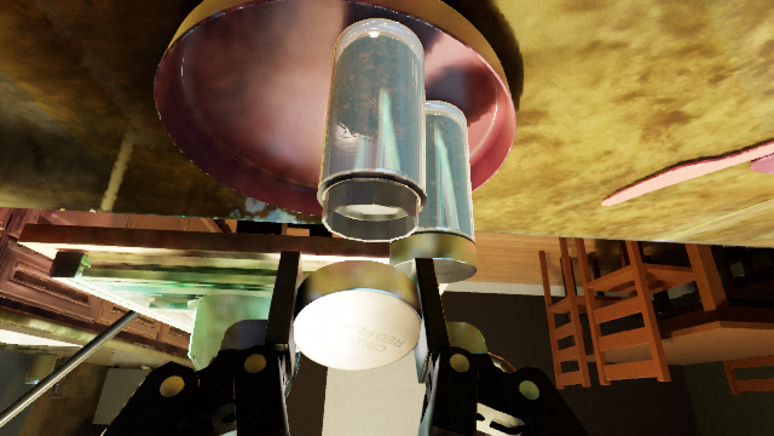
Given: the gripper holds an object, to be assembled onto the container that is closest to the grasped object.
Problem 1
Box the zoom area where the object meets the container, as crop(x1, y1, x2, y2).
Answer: crop(230, 140, 440, 350)
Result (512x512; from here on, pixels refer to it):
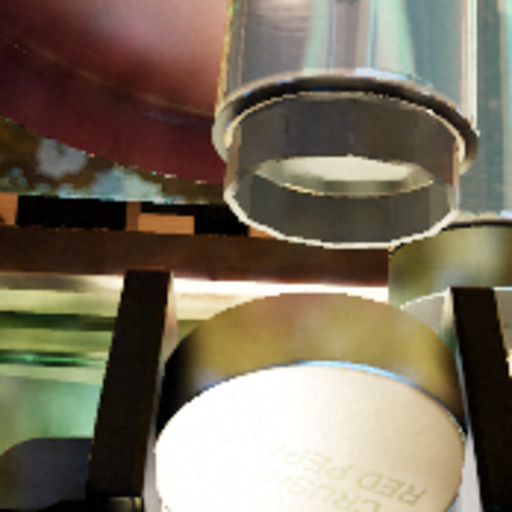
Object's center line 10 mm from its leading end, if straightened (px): (307, 471)
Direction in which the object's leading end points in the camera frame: [-0.06, -0.61, 0.79]
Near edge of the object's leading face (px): (312, 289)
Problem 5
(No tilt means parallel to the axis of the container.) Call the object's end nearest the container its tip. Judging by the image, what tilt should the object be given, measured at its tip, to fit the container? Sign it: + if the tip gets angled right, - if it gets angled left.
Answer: 3°
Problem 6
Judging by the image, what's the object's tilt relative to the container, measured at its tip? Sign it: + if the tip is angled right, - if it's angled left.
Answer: -3°
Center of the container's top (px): (343, 205)
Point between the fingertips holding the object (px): (312, 316)
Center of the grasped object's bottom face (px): (311, 399)
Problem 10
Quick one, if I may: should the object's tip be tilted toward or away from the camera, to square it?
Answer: Toward
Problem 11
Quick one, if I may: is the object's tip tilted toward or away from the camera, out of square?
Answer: Away
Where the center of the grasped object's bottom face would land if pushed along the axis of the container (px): (323, 199)
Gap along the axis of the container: 31 mm
